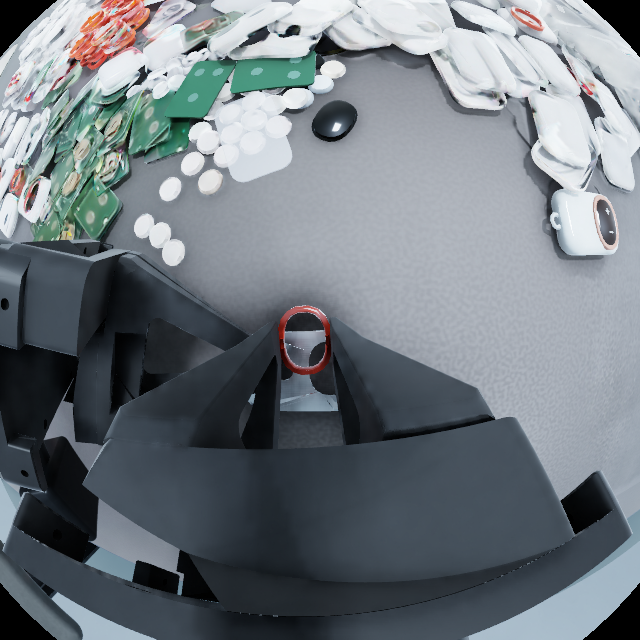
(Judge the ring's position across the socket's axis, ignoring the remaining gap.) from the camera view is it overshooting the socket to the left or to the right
to the right

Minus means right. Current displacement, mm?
-2.7 mm

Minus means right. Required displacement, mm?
2.7 mm

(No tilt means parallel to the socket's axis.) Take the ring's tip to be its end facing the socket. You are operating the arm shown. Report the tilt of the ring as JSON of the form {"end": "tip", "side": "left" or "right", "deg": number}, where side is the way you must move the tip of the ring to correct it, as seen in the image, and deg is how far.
{"end": "tip", "side": "right", "deg": 5.4}

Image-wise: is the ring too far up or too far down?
Too far up
